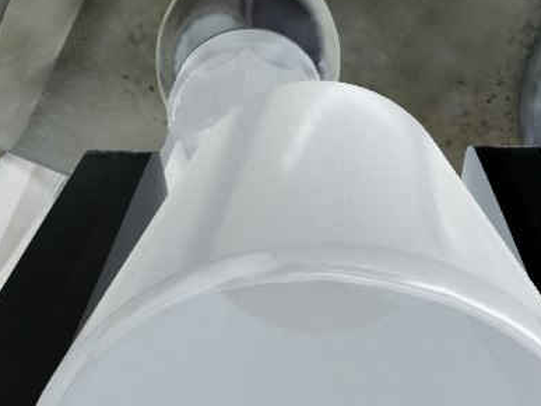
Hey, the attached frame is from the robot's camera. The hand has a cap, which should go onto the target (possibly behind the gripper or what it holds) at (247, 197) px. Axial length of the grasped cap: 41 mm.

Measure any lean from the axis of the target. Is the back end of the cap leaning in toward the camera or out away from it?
toward
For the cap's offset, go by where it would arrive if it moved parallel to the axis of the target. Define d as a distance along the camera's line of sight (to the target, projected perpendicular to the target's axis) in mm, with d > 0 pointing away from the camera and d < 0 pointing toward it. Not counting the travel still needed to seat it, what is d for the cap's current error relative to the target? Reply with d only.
-2.4
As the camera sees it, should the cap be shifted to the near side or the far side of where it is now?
the far side
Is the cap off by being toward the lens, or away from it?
Toward the lens, 2.4 mm.
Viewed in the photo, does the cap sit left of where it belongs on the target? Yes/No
No
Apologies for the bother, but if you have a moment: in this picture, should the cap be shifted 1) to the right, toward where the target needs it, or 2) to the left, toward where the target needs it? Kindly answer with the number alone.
2
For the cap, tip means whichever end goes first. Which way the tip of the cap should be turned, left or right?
It should be turned to the left.
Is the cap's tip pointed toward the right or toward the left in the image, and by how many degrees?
Toward the right, 6°
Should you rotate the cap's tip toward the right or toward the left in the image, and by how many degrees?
Toward the left, 6°
